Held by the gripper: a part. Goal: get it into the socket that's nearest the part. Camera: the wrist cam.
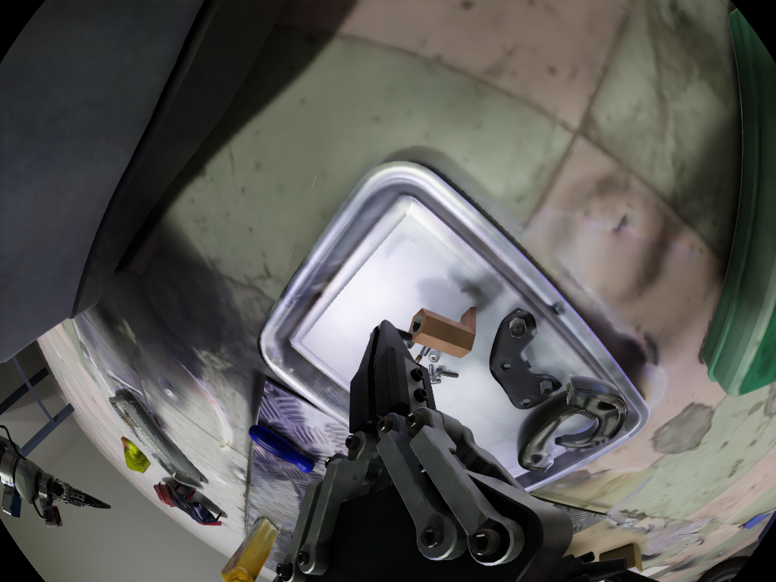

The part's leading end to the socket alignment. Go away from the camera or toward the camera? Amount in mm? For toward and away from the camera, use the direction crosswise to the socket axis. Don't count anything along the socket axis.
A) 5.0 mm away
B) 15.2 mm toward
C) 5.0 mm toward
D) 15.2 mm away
A
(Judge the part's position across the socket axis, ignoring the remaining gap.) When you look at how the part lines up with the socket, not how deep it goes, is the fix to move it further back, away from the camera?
Yes
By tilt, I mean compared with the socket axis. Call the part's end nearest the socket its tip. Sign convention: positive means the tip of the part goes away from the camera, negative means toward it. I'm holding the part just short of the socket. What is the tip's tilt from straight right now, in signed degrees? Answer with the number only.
13
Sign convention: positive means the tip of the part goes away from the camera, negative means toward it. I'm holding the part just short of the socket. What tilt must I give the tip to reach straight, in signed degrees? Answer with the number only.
-13
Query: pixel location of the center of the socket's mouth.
[417, 324]
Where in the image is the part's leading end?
[410, 337]
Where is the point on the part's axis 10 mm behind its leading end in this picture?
[395, 332]
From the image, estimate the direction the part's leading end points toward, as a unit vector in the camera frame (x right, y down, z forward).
[0.79, 0.36, 0.49]
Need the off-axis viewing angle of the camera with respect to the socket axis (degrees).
66
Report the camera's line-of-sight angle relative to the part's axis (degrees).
54
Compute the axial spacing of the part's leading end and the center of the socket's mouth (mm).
3.2
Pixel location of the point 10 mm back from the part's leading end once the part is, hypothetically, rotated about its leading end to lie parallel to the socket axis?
[393, 331]
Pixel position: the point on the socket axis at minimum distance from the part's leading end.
[412, 322]
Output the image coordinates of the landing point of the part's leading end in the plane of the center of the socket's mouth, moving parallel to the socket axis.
[415, 339]
